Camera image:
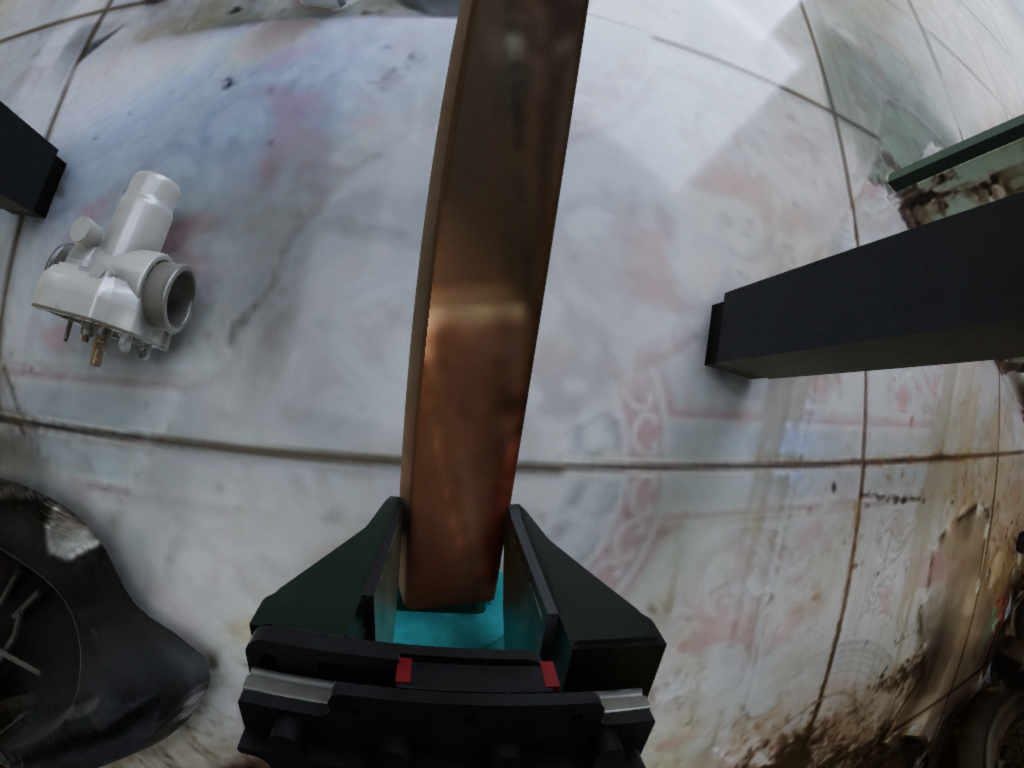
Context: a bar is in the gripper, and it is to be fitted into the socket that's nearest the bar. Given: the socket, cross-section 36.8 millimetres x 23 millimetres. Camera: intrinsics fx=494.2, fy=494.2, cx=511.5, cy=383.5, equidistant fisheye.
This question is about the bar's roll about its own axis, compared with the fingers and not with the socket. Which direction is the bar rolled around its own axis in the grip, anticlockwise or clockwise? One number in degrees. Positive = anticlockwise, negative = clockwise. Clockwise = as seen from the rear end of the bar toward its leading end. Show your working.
Across its leading end, its midline runs from (400, 590) to (488, 582)
Square in the fingers, that would run from (399, 582) to (490, 590)
So it's rolled about 15° anticlockwise
Answer: 15
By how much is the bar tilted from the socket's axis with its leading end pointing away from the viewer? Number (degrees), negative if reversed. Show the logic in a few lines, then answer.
Leading end at (445, 587)
50 mm back along its center line: (456, 478)
If it were straight, that would be at (456, 476)
The difference has a component of 1.6 px toward the viewer
At about 1.31 px/mm, that's 1.6 / 1.31 = 1.2 mm
Its rear end leans asin(1.2 / 50) = 1° that way, so its leading end points away from the viewer
Answer: 1
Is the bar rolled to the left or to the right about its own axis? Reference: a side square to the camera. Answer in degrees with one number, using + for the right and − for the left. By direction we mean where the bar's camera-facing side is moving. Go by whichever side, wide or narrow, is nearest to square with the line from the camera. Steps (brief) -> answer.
Across its leading end, its midline runs from (400, 590) to (488, 582)
Square to the camera, that would run from (399, 581) to (490, 591)
So it's rolled about 18° to the right
Answer: 18
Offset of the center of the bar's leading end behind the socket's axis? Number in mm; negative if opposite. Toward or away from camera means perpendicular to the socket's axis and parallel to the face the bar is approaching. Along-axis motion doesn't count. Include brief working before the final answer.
Leading end at (445, 587), socket at (437, 593)
Gap along the axis ≈ 3.2 mm
Pushed straight in, it lands at (444, 593)
Its miss has a component of 1.0 px away from the viewer
Scale that way ≈ 1.59 px/mm
Offset = 1.0 / 1.59 = 0.6 mm
Answer: 0.6
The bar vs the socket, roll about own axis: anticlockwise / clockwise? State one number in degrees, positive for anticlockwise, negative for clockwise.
12
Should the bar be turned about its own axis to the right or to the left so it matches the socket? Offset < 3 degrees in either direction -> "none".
Left
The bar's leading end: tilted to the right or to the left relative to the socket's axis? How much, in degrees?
0 degrees
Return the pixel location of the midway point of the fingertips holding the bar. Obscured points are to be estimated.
(454, 534)
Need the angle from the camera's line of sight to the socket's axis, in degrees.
49 degrees
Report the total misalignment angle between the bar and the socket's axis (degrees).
1 degree
